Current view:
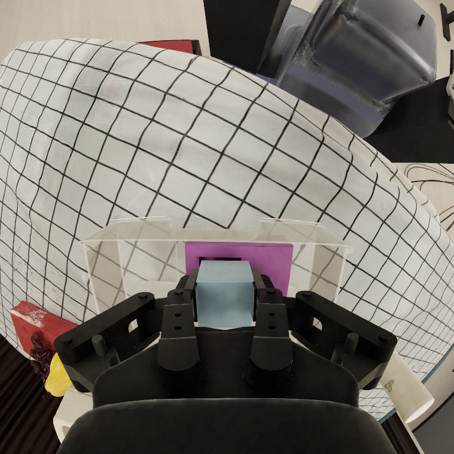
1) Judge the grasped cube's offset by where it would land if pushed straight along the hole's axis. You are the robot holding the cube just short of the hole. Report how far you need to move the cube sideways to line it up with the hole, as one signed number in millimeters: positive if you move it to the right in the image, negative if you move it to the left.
-4.3 mm
